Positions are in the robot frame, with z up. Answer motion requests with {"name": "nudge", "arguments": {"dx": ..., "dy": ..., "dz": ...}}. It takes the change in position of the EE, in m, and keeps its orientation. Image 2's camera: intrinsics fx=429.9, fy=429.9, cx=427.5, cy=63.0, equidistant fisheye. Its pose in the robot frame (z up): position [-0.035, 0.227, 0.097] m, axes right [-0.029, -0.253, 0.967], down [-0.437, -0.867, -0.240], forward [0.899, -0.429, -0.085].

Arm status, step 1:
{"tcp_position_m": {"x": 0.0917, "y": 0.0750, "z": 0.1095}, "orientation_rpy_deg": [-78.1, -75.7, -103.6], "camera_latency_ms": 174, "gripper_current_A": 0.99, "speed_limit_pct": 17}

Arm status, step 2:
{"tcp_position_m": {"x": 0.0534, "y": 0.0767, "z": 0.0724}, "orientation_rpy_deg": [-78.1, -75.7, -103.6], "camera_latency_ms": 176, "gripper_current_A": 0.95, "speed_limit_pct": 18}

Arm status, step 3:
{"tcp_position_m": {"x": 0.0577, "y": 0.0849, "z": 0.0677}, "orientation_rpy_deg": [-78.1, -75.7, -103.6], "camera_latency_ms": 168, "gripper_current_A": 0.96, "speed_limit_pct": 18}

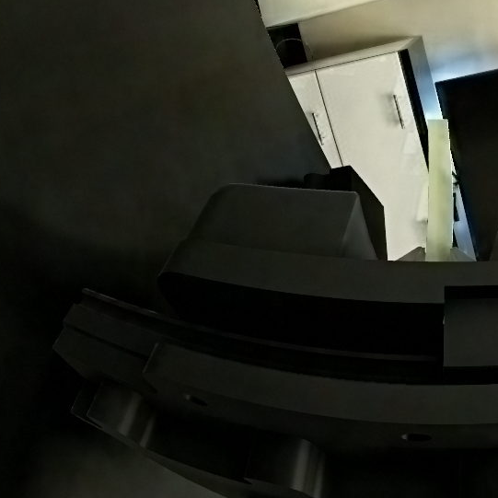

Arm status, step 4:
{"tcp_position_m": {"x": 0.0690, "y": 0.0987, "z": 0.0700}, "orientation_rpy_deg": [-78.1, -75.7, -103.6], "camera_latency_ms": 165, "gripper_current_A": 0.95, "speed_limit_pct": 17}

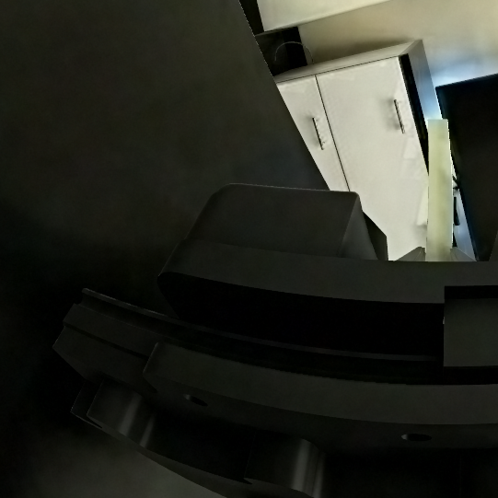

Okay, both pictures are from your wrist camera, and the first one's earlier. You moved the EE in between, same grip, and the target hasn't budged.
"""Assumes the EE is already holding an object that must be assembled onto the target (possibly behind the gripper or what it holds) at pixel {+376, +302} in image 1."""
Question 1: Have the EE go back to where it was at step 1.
{"name": "nudge", "arguments": {"dx": 0.0227, "dy": -0.0237, "dz": 0.0395}}

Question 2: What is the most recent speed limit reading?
17%

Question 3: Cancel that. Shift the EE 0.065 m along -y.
{"name": "nudge", "arguments": {"dx": 0.0000, "dy": -0.0650, "dz": 0.0000}}
